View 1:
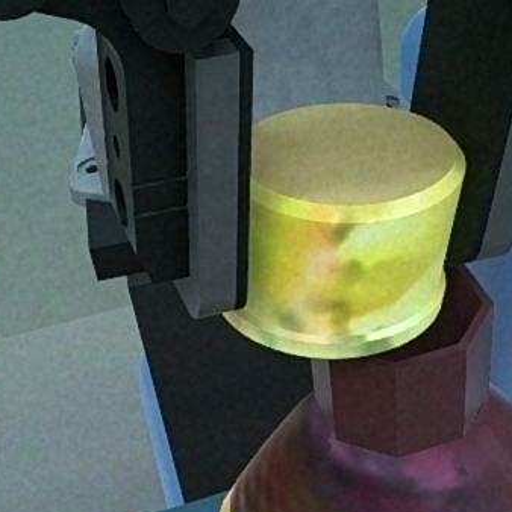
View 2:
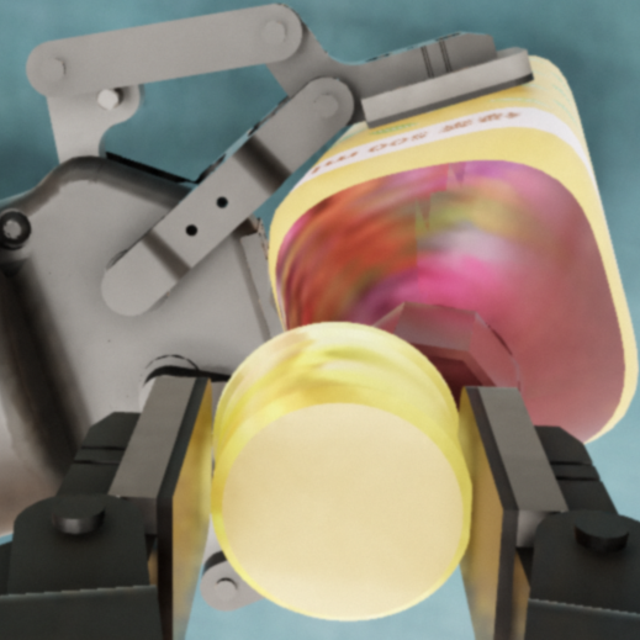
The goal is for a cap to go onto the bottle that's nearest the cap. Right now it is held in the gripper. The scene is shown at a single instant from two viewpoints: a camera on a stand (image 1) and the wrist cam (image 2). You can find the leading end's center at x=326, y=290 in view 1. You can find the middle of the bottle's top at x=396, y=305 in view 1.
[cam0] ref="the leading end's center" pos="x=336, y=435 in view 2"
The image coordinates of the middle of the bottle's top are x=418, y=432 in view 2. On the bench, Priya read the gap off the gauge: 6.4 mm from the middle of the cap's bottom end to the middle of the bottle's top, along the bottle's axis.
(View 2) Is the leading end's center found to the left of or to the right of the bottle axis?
Left
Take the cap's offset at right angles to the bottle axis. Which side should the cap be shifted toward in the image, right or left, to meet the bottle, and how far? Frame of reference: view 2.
Right, 10 mm
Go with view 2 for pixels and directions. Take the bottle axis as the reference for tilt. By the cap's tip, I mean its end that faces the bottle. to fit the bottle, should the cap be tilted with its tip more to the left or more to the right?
right
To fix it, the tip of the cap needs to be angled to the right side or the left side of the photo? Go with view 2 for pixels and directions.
It needs to be angled to the right side.
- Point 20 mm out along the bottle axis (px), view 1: x=394, y=194
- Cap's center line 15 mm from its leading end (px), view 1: x=336, y=201
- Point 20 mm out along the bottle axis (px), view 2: x=403, y=494
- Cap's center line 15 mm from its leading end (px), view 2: x=337, y=483
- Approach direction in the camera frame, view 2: [0.18, -0.24, 0.95]
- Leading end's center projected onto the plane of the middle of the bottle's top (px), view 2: x=343, y=417
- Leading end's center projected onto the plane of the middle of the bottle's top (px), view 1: x=329, y=322
